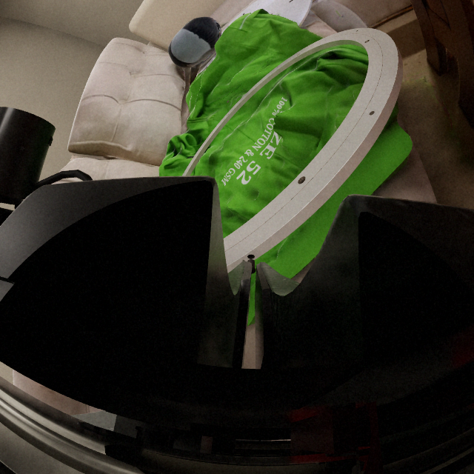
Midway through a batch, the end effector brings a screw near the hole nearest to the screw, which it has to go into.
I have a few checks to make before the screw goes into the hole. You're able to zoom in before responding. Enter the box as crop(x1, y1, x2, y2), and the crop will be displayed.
crop(200, 210, 300, 310)
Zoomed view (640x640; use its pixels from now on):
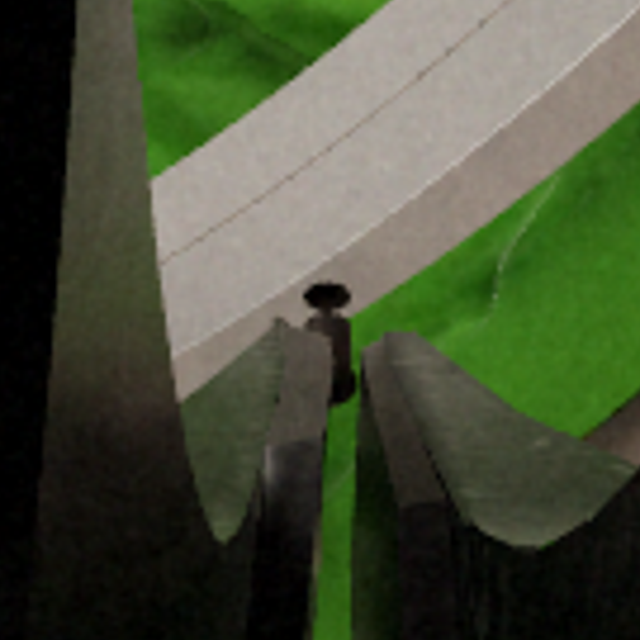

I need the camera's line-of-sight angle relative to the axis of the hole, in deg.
51°

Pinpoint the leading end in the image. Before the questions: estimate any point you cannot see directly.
(327, 326)

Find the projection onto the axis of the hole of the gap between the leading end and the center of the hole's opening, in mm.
8 mm

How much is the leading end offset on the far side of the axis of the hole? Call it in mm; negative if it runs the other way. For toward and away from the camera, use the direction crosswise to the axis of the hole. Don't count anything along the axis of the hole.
-6

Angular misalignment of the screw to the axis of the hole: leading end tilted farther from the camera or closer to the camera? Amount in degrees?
Can't tell exactly from this view: somewhere between 13° closer and 20° farther. I'd look again from closer, or from another side.

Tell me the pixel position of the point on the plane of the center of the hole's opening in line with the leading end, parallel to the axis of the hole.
(325, 254)

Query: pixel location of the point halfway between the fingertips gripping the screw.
(338, 317)

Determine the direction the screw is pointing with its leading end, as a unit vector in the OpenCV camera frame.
[0.02, -0.75, 0.66]

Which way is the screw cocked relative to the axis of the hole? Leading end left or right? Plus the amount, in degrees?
Unclear from this view: probably between 21° left and 12° right. A closer look or another angle would help.

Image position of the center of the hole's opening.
(327, 297)
